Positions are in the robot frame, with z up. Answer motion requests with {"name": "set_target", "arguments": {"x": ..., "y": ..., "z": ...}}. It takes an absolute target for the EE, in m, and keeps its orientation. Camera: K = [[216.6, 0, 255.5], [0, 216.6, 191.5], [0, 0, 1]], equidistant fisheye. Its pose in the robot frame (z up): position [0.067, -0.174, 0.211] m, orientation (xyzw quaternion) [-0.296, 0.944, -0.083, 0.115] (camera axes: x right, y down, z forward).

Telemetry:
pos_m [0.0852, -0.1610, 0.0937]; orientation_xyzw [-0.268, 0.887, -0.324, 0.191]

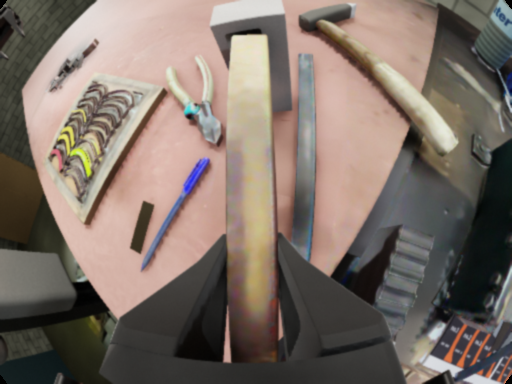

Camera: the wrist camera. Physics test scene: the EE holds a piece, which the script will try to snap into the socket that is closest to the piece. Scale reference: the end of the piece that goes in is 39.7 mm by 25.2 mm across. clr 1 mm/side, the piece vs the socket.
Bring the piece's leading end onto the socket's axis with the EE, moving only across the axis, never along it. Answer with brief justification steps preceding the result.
Now at [0.0852, -0.1610, 0.0937]
Move by [0.0019, 0.0015, -0.0036]
x: 0.0852 + 0.0019 = 0.0871
y: -0.1610 + 0.0015 = -0.1595
z: 0.0937 - 0.0036 = 0.0901
Answer: {"name": "set_target", "arguments": {"x": 0.0871, "y": -0.1595, "z": 0.0901}}
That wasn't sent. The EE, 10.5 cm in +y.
{"name": "set_target", "arguments": {"x": 0.0852, "y": -0.0560, "z": 0.0937}}
